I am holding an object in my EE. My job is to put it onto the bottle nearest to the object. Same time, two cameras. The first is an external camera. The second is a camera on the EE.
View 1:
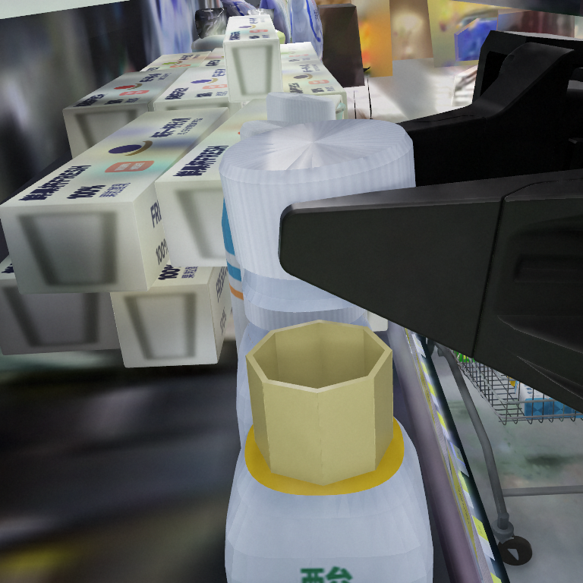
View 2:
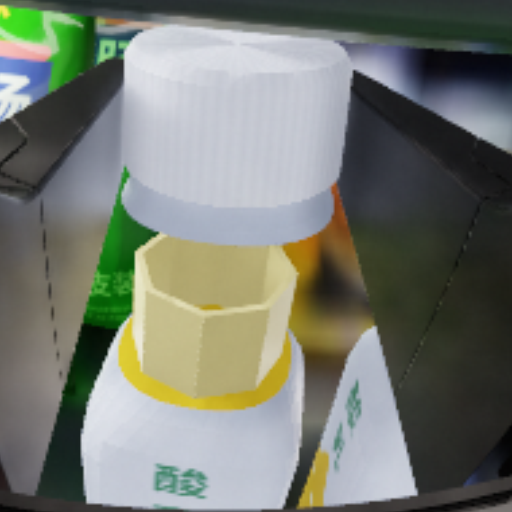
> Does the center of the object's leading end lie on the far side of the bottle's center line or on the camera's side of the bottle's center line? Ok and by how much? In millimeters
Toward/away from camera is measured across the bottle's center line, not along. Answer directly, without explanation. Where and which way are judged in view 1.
far side, 1.2 mm
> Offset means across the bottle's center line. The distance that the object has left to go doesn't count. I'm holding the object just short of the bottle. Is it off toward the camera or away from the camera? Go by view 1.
It's off away from the camera.
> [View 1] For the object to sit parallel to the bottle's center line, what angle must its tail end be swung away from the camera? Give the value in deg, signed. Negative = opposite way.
1
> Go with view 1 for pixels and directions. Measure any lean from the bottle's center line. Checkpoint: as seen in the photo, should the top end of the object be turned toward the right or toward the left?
right
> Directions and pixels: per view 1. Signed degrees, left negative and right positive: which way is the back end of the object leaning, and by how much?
-4°
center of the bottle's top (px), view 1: [318, 352]
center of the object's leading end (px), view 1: [329, 269]
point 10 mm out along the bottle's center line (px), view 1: [315, 311]
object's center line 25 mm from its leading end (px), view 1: [314, 149]
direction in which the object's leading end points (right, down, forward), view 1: [0.14, 0.89, 0.43]
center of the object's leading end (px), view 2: [229, 191]
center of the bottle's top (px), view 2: [215, 264]
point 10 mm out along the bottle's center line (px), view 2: [219, 221]
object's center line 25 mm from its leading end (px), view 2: [239, 52]
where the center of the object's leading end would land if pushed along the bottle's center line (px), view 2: [220, 275]
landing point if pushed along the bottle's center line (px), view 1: [333, 349]
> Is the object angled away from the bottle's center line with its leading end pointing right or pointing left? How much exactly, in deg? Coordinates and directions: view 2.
right, 1 degree
